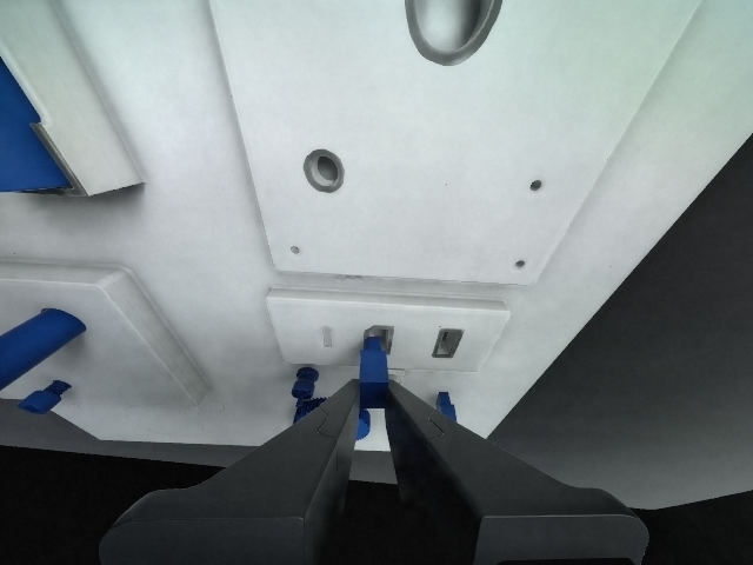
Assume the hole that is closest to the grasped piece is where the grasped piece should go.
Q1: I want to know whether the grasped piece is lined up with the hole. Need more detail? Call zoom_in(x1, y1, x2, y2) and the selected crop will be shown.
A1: zoom_in(290, 300, 410, 420)
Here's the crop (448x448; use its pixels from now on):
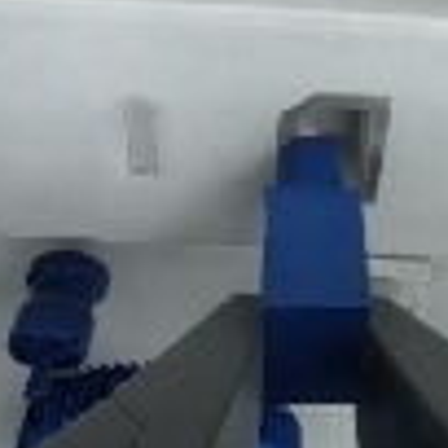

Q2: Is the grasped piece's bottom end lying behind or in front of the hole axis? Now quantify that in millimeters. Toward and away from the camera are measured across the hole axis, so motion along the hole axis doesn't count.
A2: 3.8 mm behind

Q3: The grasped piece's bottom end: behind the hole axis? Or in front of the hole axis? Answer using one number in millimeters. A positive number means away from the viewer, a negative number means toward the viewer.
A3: 3.8

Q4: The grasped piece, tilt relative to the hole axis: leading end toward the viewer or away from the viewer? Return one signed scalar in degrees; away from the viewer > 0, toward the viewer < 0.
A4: 2

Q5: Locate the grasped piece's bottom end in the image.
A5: (306, 177)

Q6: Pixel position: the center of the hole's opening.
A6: (330, 151)

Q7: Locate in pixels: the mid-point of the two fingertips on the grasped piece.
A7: (317, 319)

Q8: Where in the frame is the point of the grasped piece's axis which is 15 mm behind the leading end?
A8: (308, 270)

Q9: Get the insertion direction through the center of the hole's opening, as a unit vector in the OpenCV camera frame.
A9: [0.01, -0.58, 0.81]

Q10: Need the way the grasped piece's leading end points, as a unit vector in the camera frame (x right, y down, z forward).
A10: [-0.04, -0.55, 0.83]

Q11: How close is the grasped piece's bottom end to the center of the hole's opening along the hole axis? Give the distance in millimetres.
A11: 1.5 mm

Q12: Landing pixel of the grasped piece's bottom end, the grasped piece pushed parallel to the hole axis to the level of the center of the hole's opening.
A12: (306, 168)

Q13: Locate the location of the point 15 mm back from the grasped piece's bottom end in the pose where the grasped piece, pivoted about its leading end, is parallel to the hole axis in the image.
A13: (302, 272)

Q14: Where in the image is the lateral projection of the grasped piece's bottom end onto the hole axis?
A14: (330, 160)
